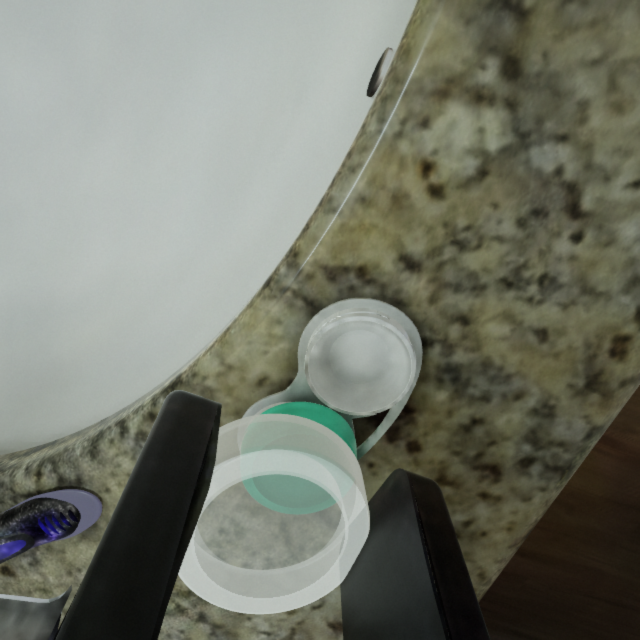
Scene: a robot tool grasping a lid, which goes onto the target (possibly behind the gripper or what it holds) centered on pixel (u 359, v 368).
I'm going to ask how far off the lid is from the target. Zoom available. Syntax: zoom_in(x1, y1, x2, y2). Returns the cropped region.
zoom_in(50, 180, 420, 550)
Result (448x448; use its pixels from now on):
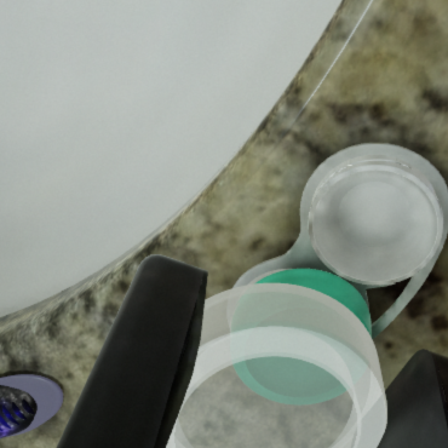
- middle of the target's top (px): [375, 228]
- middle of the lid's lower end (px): [266, 385]
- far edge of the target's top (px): [367, 285]
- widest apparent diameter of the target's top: 136 px
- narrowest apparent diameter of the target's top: 121 px
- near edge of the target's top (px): [383, 164]
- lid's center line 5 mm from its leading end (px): [267, 411]
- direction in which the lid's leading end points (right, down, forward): [-0.13, -0.27, 0.95]
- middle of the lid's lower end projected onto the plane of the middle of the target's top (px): [298, 250]
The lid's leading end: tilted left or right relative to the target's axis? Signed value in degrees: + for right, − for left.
-10.9
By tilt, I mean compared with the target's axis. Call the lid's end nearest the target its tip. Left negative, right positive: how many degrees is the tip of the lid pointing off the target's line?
-10.9°
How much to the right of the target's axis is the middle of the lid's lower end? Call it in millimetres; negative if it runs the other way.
-15
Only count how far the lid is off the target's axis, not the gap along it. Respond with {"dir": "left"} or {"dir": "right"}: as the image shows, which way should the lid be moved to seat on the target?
{"dir": "right"}
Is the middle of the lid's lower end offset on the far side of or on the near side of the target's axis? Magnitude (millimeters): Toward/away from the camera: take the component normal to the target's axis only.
7 mm to the far side
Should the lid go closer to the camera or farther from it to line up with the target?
Closer
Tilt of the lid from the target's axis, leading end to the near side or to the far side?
far side
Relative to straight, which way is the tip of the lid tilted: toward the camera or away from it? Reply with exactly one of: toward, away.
away
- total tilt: 12.4°
